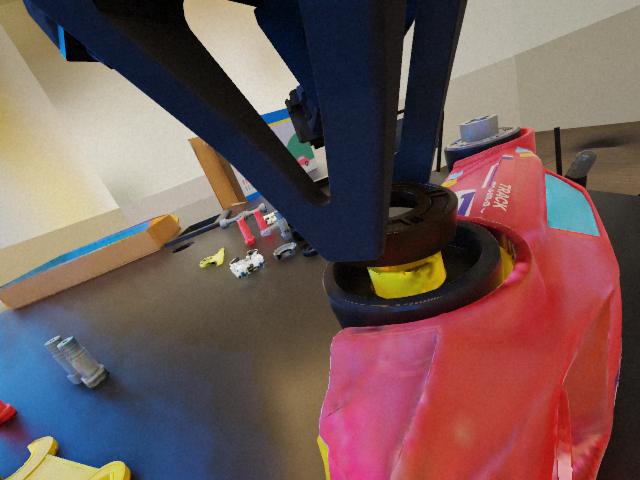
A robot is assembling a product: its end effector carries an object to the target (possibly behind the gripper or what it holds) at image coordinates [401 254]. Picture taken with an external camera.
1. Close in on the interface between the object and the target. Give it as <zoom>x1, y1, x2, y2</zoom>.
<zoom>260, 130, 500, 370</zoom>
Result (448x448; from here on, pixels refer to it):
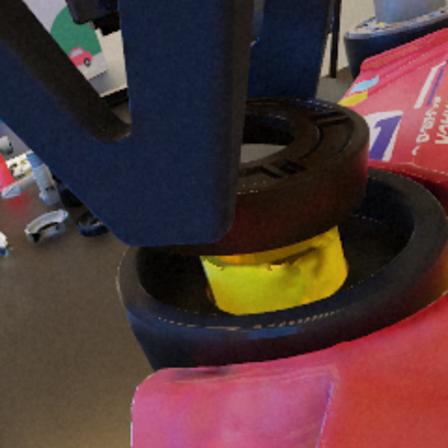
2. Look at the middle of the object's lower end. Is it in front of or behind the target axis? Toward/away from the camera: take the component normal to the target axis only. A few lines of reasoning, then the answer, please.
Bottom at (226, 188), target at (263, 232)
Gap along the axis ≈ 6.8 mm
Pushed straight on, it lands at (237, 226)
Its miss has a component of 12.3 px away from the viewer
Scale that way ≈ 3.0 px/mm
Offset = 12.3 / 3.0 = 4.1 mm
Answer: behind
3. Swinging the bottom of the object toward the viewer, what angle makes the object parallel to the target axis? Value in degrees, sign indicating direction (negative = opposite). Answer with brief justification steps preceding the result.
Bottom at (226, 188)
10 mm back along its center line: (219, 126)
If it were straight, that would be at (208, 127)
The difference has a component of 1.1 px toward the viewer
At about 1.83 px/mm, that's 1.1 / 1.83 = 0.6 mm
Its top leans asin(0.6 / 10) = 3° that way, so its bottom points away from the viewer
Answer: 3
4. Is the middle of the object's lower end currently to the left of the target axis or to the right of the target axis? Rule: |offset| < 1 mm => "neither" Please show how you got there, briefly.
Bottom at (226, 188), target at (263, 232)
Gap along the axis ≈ 6.8 mm
Pushed straight on, it lands at (237, 226)
Its miss has a component of 23.2 px to the left
Scale that way ≈ 6.71 px/mm
Offset = 23.2 / 6.71 = 3.5 mm
Answer: left
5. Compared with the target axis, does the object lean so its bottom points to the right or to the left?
left
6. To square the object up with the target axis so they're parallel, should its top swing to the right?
no
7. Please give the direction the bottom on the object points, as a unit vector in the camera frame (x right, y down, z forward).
[0.19, 0.88, 0.43]
